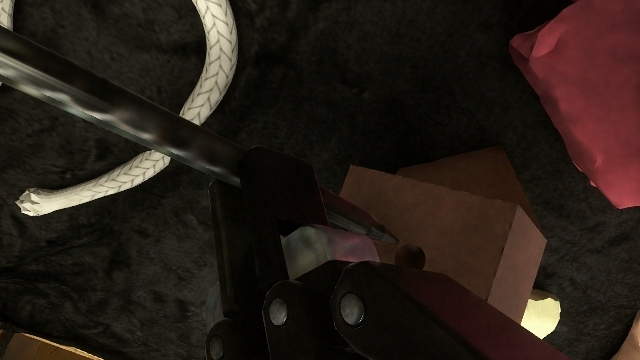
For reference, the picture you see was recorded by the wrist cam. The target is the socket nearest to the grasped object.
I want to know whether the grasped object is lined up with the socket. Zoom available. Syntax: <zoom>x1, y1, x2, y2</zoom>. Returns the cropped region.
<zoom>300, 120, 490, 310</zoom>
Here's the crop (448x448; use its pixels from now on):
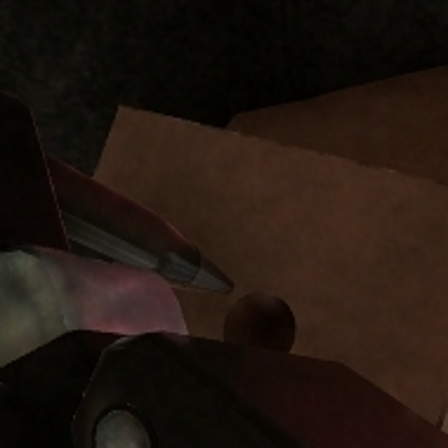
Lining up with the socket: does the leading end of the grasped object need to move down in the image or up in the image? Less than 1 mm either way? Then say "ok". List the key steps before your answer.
Leading end at [228, 287], socket at [258, 330]
Gap along the axis ≈ 15.7 mm
Pushed straight in, it lands at [270, 307]
Its miss has a component of 25.4 px up in the image
Scale that way ≈ 6.46 px/mm
Offset = 25.4 / 6.46 = 3.9 mm
Final answer: Down
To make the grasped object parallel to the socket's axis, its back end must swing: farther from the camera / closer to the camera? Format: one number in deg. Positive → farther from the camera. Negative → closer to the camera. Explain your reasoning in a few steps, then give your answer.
If it were straight, the grasped object would be seen about 27° from end-on
It's seen about 44° from end-on
Its back end leans 44 - 27 = 17° farther from the camera, so its leading end points closer to the camera
Final answer: -17
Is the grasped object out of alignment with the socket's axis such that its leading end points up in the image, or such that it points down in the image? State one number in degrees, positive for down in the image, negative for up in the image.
0
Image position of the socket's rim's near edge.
[292, 345]
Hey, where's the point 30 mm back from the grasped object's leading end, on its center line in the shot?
[78, 216]
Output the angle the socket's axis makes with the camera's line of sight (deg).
24°
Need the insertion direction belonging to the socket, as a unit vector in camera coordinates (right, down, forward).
[0.54, 0.30, 0.78]
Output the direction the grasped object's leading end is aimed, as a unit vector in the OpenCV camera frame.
[0.74, 0.38, 0.56]
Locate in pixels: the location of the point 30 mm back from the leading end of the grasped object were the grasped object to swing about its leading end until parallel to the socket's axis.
[128, 239]
